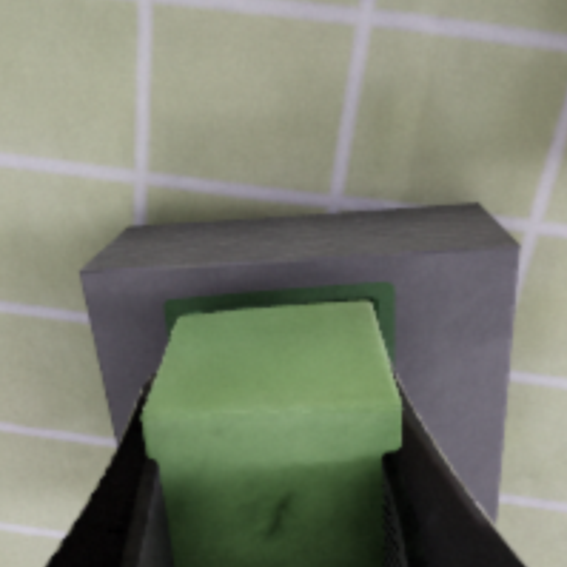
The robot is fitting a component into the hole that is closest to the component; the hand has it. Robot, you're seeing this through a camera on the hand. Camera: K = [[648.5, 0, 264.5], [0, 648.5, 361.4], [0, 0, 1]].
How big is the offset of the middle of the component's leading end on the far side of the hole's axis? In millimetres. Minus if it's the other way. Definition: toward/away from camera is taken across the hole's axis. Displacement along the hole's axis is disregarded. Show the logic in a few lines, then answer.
Leading end at (277, 391), hole at (282, 391)
Gap along the axis ≈ 12.0 mm
Pushed straight in, it lands at (281, 363)
Its miss has a component of 26.9 px towards the camera
Scale that way ≈ 4.26 px/mm
Offset = 26.9 / 4.26 = 6.3 mm
=> -6.3
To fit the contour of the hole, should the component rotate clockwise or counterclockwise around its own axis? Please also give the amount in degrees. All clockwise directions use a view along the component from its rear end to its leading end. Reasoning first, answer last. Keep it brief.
Across its leading end, its midline runs from (185, 395) to (371, 387)
Matched to the hole, that would run from (185, 397) to (371, 385)
So it's rolled about 1° clockwise
=> 1 degree counterclockwise
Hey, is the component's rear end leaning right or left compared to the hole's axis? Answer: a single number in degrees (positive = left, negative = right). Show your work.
Leading end at (277, 391)
30 mm back along its center line: (277, 487)
If it were straight, that would be at (263, 487)
The difference has a component of 13.0 px right
At about 6.76 px/mm, that's 13.0 / 6.76 = 1.9 mm
Its rear end leans asin(1.9 / 30) = 4° that way, so its leading end points left
=> -4
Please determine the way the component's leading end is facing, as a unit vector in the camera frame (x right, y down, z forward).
[0.02, -0.43, 0.90]
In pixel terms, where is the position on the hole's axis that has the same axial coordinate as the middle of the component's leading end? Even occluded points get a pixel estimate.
(278, 420)
